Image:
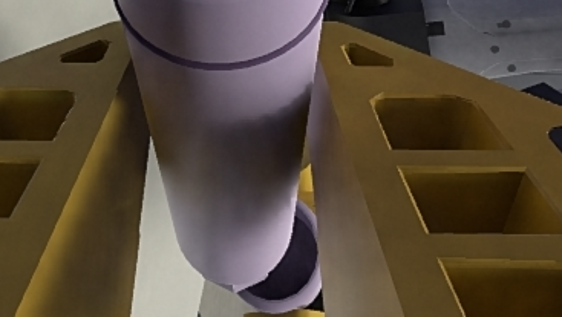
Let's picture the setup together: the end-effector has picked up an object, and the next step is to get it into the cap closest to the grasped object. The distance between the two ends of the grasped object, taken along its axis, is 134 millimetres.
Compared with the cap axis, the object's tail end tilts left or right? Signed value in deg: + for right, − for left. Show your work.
Leading end at x=234, y=243
50 mm back along its center line: x=229, y=136
If it were straight, that would be at x=187, y=176
The difference has a component of 40.9 px right
At about 6.98 px/mm, that's 40.9 / 6.98 = 5.9 mm
Its tail end leans asin(5.9 / 50) = 7° that way, so its leading end points left
Final answer: 7
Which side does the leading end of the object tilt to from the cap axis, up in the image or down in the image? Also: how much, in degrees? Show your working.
Leading end at x=234, y=243
50 mm back along its center line: x=229, y=136
If it were straight, that would be at x=187, y=176
The difference has a component of 39.8 px up in the image
At about 7.39 px/mm, that's 39.8 / 7.39 = 5.4 mm
Its tail end leans asin(5.4 / 50) = 6° that way, so its leading end points down in the image
Final answer: 6° down
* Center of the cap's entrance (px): x=271, y=246
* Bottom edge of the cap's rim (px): x=274, y=301
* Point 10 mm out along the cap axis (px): x=267, y=237
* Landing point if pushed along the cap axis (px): x=237, y=247
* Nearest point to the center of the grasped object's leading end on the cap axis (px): x=269, y=242
